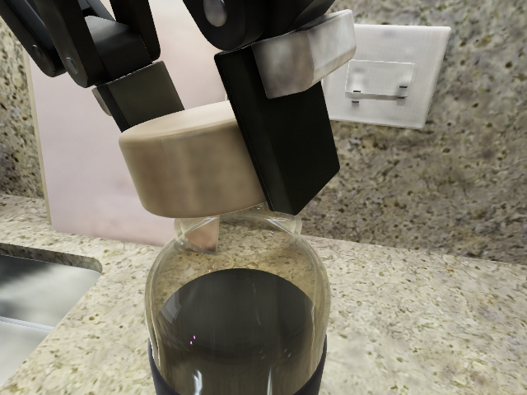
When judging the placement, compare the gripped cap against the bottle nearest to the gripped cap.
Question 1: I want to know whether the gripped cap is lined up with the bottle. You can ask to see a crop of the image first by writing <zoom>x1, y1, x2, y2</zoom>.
<zoom>100, 50, 410, 360</zoom>
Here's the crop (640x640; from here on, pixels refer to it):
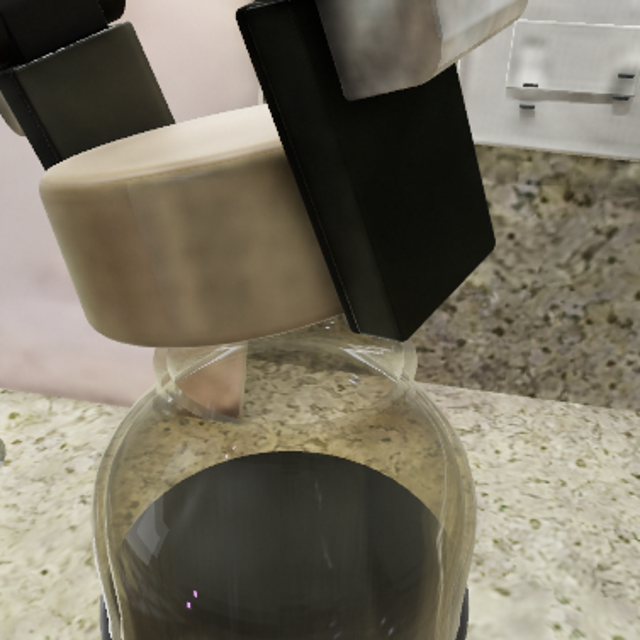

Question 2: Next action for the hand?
Tilt the gripped cap's tail end 12° right and 7° to the near side, pivoting on its lower end. Move the gripped cap 3.5 mm right and 1.2 mm to the far side. Then push it straight on.

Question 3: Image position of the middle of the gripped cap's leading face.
(263, 273)

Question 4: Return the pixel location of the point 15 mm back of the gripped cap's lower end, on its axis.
(238, 172)

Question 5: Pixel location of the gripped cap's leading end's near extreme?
(254, 348)

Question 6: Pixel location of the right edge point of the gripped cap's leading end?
(430, 237)

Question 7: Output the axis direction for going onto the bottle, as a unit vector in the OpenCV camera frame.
[-0.04, 0.87, 0.48]

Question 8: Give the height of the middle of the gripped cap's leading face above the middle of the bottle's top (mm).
13.8 mm

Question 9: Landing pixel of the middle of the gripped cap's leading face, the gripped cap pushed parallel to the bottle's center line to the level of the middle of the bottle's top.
(264, 353)

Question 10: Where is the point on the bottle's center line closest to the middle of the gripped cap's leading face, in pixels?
(287, 269)
